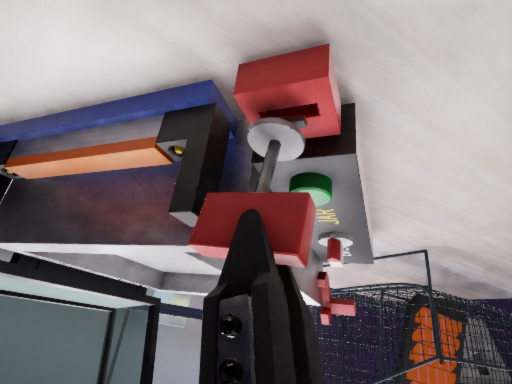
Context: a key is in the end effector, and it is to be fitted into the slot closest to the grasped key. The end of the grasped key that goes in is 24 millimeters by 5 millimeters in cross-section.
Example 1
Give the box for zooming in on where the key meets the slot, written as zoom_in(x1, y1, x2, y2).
zoom_in(190, 80, 370, 260)
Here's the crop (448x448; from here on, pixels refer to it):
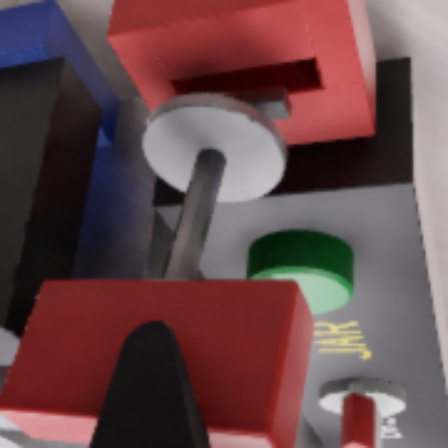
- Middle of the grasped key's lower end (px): x=229, y=97
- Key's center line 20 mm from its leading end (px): x=205, y=179
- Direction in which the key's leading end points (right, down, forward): [0.24, -0.84, 0.49]
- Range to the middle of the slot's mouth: 14.7 cm
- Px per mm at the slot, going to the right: 5.4
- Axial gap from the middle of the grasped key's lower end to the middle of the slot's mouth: 2.1 mm
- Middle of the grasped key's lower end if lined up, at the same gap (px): x=245, y=93
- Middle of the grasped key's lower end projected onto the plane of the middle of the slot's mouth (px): x=229, y=88
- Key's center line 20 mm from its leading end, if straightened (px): x=219, y=187
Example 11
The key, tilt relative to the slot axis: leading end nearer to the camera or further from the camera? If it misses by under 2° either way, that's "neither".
Further
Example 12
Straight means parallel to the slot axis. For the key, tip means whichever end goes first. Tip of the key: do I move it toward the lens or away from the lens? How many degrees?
Toward the lens, 5°
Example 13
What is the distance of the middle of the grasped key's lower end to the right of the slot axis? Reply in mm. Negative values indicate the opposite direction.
-3.0
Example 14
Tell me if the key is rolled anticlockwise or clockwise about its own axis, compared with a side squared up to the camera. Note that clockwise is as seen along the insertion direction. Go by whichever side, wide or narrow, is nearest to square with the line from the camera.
Anticlockwise
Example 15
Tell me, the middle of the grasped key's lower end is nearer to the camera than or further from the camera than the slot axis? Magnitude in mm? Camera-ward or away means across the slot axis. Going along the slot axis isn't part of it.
1.3 mm further
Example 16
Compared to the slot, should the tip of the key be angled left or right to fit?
Left.
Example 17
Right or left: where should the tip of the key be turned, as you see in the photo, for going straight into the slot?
left
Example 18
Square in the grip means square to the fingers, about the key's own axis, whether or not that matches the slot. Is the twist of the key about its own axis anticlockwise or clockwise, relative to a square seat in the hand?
Clockwise
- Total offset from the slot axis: 3.3 mm
